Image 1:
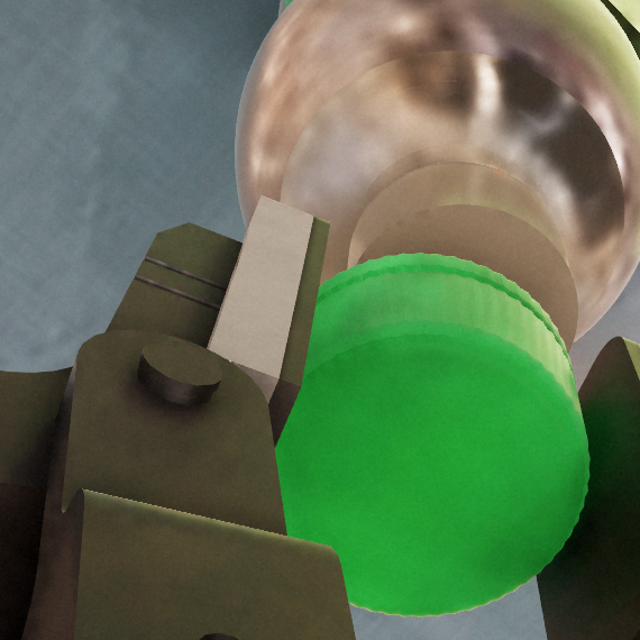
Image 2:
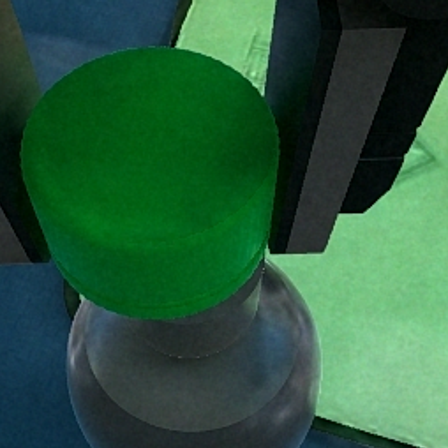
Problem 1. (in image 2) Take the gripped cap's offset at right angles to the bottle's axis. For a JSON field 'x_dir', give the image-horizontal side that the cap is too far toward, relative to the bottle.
left
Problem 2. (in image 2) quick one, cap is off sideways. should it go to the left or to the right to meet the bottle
to the right
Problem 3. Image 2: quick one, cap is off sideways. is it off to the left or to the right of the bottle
to the left
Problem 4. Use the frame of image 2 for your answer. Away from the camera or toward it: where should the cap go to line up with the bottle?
Away from it
